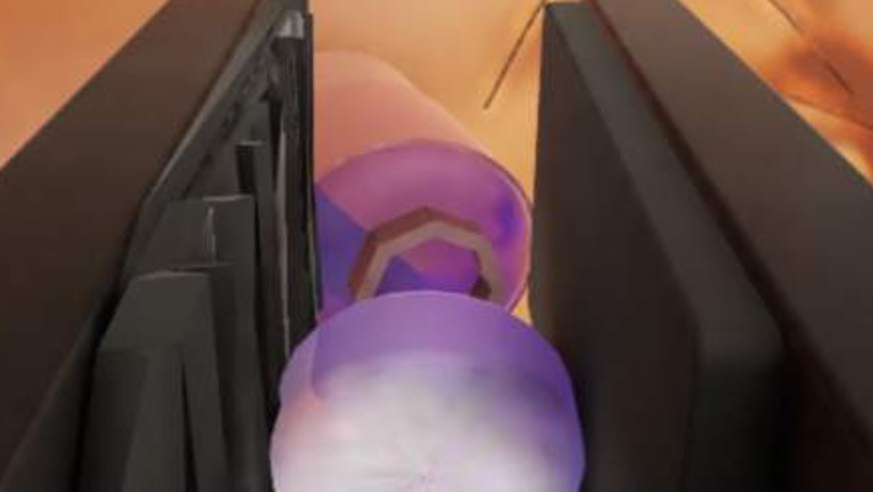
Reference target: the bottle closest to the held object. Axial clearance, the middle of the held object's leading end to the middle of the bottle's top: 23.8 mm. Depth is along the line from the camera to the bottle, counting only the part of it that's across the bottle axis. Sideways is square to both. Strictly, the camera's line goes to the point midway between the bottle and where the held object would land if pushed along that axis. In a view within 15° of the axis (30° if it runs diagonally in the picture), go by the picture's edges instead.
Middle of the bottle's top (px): [433, 294]
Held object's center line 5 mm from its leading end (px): [427, 449]
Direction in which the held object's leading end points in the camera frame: [-0.01, -0.39, 0.92]
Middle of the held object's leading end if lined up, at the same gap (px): [524, 449]
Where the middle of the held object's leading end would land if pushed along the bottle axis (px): [357, 248]

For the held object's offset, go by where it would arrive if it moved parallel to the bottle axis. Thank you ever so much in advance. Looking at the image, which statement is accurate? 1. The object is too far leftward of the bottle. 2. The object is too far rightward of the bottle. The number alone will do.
1

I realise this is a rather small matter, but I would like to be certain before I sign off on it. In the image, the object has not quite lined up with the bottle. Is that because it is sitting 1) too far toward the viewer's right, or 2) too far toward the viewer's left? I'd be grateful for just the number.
2

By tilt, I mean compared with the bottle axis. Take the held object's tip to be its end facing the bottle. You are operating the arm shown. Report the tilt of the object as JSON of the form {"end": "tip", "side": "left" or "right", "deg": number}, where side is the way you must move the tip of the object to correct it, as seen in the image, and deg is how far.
{"end": "tip", "side": "left", "deg": 15}

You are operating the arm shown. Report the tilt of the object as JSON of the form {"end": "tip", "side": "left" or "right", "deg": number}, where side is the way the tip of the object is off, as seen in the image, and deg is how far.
{"end": "tip", "side": "right", "deg": 15}

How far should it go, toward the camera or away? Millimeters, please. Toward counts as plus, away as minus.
-7.3 mm

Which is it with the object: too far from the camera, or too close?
Too close to the camera, 7.3 mm.
